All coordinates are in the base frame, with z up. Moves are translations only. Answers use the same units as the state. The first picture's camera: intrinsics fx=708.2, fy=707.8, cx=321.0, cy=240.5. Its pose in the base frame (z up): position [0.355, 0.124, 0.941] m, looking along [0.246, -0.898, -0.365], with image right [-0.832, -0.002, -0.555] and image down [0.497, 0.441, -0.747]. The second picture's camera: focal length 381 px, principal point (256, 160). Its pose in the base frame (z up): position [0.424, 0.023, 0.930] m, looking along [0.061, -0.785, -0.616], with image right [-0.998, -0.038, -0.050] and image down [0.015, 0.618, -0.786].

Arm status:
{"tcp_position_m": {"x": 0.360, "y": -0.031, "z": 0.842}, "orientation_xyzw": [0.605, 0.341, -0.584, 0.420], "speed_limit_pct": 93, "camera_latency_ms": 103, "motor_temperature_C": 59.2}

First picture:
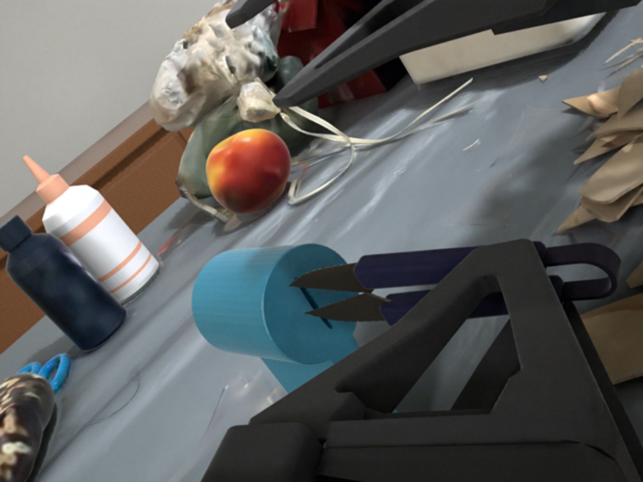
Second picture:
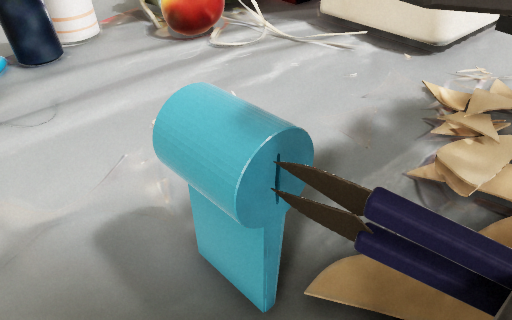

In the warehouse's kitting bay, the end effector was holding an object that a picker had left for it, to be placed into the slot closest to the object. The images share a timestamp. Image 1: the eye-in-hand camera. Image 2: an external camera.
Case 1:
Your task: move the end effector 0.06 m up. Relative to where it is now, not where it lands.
{"x": 0.000, "y": 0.000, "z": 0.060}
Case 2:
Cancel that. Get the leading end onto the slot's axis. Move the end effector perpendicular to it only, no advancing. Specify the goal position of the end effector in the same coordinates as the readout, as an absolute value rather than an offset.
{"x": 0.356, "y": -0.035, "z": 0.835}
